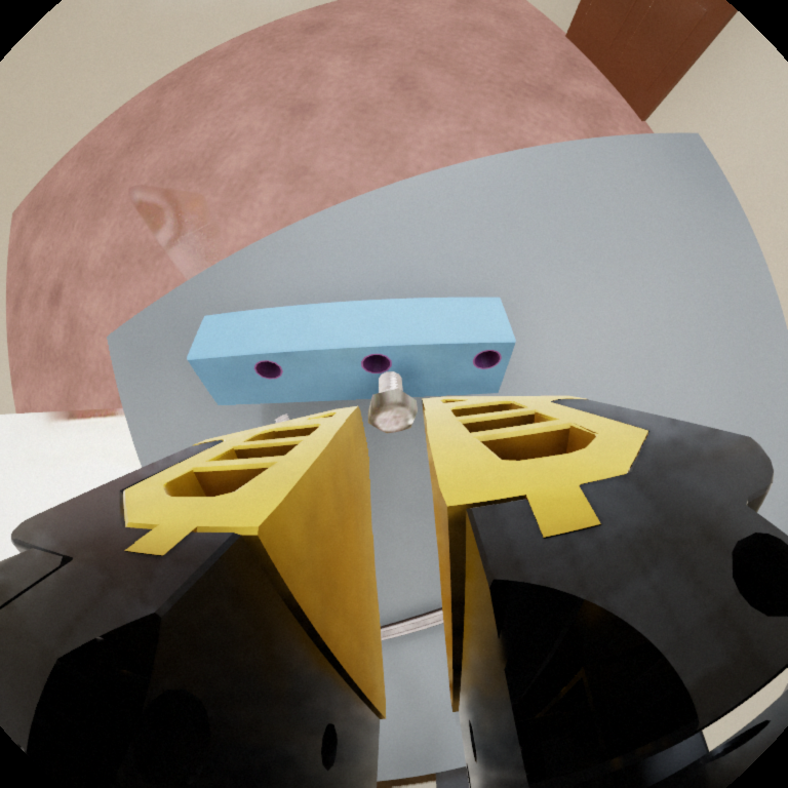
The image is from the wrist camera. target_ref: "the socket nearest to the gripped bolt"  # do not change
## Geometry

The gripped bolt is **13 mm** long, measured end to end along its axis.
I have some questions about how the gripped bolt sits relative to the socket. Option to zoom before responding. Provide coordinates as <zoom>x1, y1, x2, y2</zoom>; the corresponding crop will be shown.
<zoom>310, 330, 440, 460</zoom>
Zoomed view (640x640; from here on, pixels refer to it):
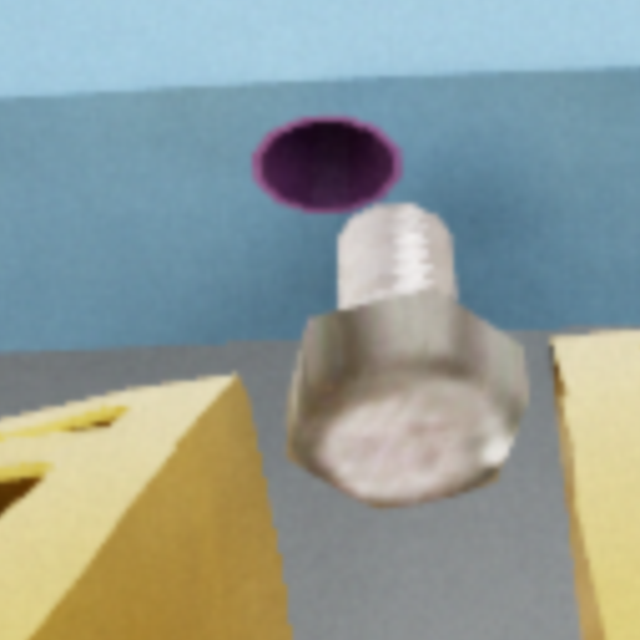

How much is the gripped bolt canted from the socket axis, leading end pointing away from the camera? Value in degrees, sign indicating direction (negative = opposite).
10

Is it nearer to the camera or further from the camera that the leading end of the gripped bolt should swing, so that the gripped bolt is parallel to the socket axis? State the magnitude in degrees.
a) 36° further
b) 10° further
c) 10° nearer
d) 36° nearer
c

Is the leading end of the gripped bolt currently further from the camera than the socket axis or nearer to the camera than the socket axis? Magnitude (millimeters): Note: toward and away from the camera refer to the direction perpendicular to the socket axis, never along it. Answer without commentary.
Further, 3 mm

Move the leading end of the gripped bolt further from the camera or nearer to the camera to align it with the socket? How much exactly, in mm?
Nearer, 3 mm
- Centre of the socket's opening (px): (326, 166)
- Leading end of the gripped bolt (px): (394, 248)
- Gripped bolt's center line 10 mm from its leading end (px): (403, 391)
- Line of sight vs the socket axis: 50°
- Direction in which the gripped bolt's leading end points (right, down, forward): [-0.05, -0.69, 0.72]
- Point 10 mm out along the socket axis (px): (329, 329)
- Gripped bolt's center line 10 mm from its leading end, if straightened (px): (401, 415)
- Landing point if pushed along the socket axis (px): (392, 207)
